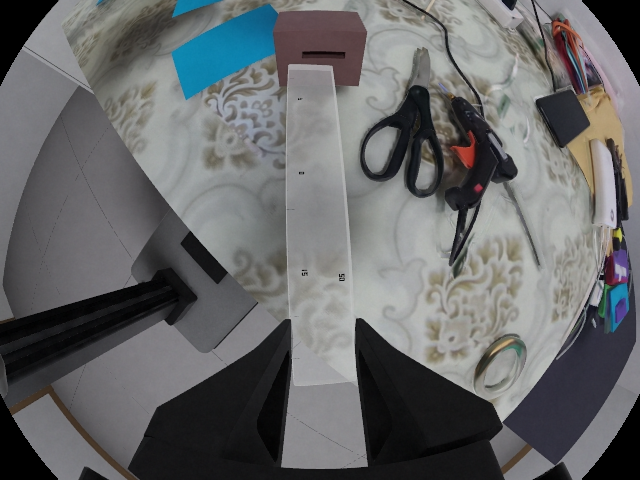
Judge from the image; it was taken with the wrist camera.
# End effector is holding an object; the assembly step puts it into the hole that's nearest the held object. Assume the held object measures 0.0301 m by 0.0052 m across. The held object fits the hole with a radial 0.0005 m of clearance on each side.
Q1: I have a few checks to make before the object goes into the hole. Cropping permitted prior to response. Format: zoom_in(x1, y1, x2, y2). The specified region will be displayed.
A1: zoom_in(200, 0, 410, 210)
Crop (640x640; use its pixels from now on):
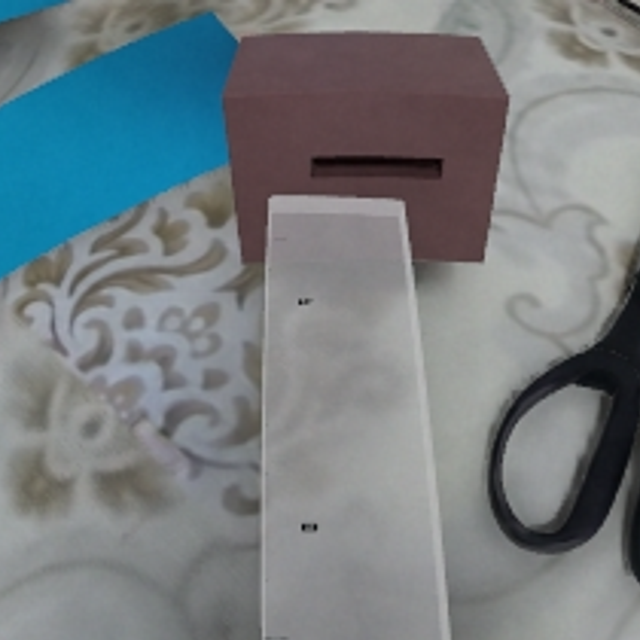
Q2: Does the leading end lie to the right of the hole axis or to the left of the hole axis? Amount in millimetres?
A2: Left, 9.6 mm
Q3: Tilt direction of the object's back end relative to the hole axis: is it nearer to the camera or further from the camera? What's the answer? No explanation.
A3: Further
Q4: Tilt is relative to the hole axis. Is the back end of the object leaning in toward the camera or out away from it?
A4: away
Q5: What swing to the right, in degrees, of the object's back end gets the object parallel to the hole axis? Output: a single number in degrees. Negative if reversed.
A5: -1
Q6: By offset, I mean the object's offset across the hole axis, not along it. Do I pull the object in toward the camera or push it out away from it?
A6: Pull it in toward the camera, 3.5 mm.
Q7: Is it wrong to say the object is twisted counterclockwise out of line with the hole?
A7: Yes
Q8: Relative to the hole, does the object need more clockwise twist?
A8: No.
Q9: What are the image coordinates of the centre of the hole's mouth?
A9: [376, 167]
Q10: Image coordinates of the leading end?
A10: [336, 204]
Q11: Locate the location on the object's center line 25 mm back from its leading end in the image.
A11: [339, 275]
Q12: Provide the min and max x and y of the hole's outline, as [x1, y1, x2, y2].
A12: [309, 157, 443, 179]
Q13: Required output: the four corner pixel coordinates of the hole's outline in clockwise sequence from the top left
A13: [309, 157], [443, 158], [441, 179], [310, 178]
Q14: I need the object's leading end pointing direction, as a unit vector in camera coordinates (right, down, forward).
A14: [-0.05, -0.98, 0.18]
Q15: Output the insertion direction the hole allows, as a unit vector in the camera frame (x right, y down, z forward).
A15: [-0.03, -0.95, 0.33]
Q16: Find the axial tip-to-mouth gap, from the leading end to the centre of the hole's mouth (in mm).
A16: 12.2 mm
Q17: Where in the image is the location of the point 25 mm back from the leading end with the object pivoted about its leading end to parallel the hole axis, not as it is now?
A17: [336, 263]
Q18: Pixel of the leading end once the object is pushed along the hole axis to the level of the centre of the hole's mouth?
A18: [336, 180]
